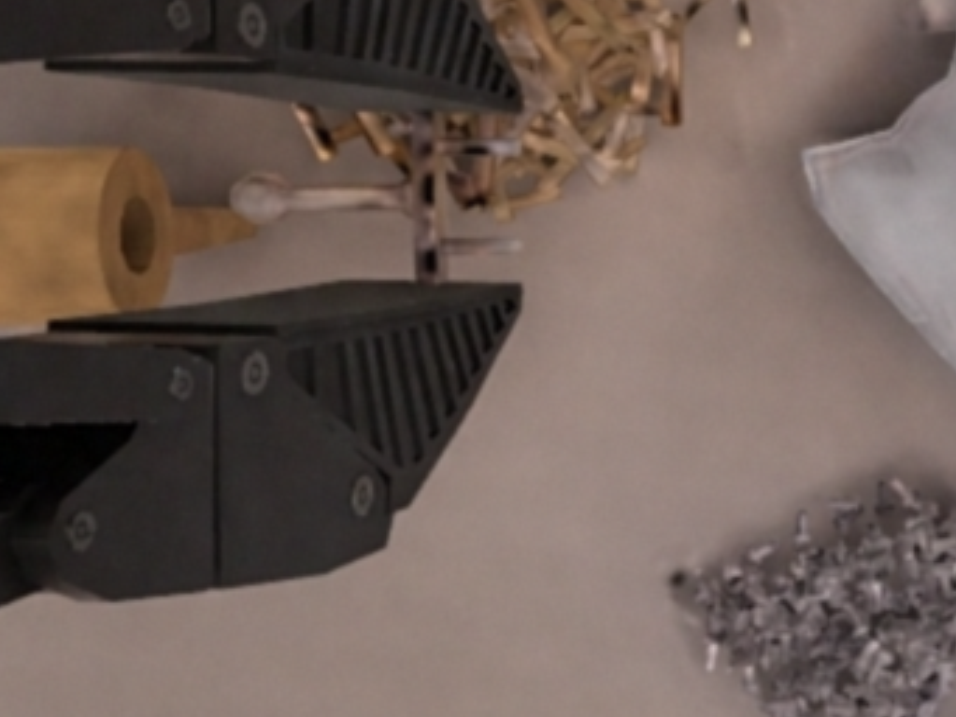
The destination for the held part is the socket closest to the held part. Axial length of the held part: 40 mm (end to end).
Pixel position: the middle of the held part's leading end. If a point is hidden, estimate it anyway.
(235, 198)
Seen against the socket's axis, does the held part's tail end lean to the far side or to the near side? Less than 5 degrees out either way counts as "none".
none
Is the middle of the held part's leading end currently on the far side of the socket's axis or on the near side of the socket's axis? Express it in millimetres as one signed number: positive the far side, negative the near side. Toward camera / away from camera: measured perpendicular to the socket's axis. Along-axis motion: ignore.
2.1
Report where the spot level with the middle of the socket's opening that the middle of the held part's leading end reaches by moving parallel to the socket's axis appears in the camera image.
(143, 199)
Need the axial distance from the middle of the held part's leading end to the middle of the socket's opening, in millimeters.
12.2 mm
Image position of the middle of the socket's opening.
(138, 235)
